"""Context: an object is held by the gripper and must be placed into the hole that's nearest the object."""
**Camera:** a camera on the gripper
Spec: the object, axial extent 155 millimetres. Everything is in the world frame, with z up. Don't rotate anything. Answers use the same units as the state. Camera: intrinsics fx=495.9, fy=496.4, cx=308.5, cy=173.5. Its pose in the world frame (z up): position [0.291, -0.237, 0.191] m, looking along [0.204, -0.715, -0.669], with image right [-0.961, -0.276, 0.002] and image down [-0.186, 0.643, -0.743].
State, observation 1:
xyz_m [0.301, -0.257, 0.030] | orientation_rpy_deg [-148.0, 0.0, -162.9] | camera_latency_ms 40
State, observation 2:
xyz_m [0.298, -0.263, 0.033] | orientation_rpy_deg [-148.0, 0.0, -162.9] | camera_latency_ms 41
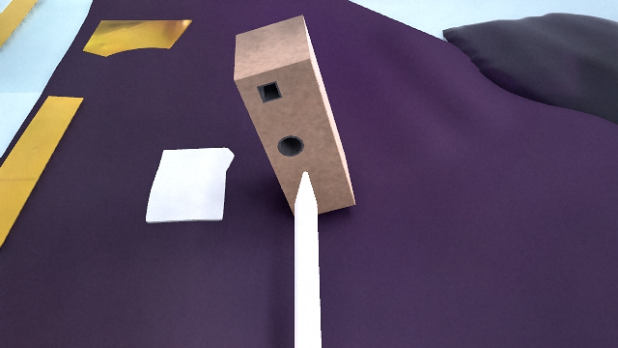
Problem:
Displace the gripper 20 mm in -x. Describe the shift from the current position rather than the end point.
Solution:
[-0.020, 0.000, 0.000]
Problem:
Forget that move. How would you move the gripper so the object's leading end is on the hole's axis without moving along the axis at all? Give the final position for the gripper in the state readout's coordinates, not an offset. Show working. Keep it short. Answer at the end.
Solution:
Now at [0.298, -0.263, 0.033]
Move by [0.004, 0.002, -0.006]
x: 0.298 + 0.004 = 0.302
y: -0.263 + 0.002 = -0.261
z: 0.033 - 0.006 = 0.027
=> [0.302, -0.261, 0.027]
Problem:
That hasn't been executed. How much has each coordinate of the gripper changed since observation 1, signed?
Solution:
[-0.003, -0.006, 0.003]
